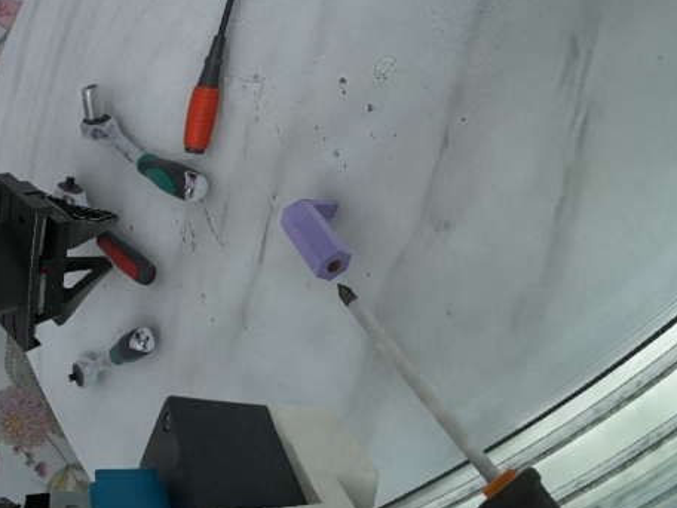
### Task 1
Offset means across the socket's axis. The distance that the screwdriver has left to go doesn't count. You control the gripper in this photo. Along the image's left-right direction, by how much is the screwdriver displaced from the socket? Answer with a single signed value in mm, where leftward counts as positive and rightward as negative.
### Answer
+3 mm
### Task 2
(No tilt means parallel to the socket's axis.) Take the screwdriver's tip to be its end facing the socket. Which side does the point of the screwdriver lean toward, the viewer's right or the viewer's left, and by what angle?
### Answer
The viewer's left, 2°
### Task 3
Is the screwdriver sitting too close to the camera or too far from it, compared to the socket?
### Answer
Too far
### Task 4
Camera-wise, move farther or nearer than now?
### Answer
Nearer
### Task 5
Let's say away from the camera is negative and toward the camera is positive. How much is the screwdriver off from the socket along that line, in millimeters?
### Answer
-3 mm
